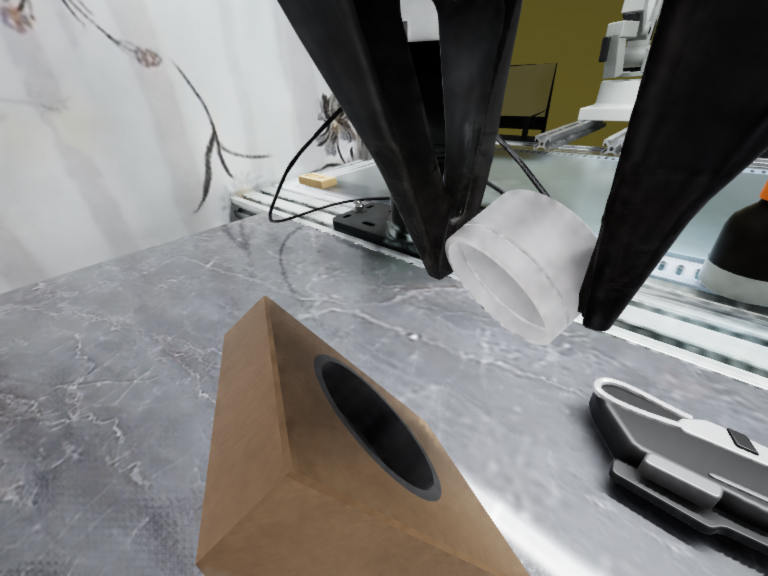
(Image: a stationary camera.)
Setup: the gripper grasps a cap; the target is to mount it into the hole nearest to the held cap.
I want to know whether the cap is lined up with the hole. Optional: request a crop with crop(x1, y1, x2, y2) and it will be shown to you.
crop(270, 150, 650, 530)
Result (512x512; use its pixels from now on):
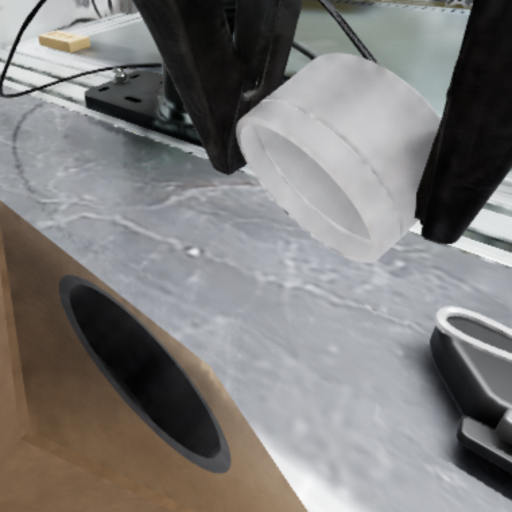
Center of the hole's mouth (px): (145, 362)
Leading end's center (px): (299, 191)
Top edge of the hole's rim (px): (77, 284)
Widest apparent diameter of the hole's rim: 223 px
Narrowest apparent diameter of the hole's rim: 57 px
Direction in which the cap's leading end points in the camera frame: [-0.76, 0.64, -0.09]
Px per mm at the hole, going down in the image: 6.4
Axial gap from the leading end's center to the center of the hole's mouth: 37.4 mm
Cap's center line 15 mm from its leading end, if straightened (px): (363, 128)
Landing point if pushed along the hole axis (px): (138, 351)
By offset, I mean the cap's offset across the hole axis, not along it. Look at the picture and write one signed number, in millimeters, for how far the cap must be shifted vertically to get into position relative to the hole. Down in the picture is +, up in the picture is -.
+1.9 mm
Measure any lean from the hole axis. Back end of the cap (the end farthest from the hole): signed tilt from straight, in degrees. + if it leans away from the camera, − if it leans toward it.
5°
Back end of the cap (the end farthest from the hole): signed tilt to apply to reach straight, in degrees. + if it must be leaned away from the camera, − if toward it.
-5°
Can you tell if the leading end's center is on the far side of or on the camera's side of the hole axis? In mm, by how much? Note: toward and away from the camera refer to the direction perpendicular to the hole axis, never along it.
Far side, 1.1 mm
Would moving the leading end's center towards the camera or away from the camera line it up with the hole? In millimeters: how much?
Towards, 1.1 mm
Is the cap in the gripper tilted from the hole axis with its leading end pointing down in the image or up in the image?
Up
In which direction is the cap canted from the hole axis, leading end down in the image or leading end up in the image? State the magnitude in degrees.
Up, 3°
